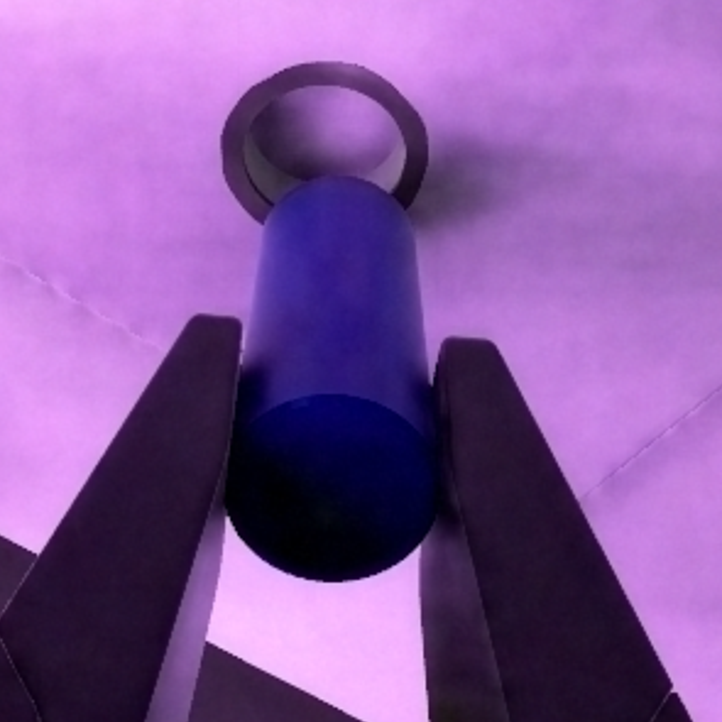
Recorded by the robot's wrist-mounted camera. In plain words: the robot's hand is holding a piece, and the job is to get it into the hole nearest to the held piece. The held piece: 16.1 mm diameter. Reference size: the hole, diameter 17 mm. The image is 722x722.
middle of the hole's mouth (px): [324, 157]
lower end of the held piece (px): [337, 247]
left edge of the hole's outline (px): [242, 154]
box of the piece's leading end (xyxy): [260, 173, 415, 317]
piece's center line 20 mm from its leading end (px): [336, 327]
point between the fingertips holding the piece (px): [322, 362]
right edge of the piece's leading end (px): [415, 249]
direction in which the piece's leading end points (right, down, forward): [0.04, -0.39, 0.92]
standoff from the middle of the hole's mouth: 7.5 mm
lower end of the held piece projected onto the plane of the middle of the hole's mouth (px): [339, 206]

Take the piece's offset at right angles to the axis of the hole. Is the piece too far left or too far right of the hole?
right

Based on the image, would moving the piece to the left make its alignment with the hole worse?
No

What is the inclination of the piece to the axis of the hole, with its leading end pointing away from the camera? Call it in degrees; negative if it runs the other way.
14

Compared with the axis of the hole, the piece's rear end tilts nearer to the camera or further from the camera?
nearer

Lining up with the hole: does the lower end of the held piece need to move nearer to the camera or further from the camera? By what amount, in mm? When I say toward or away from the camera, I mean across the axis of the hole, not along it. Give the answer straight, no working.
6.2 mm nearer
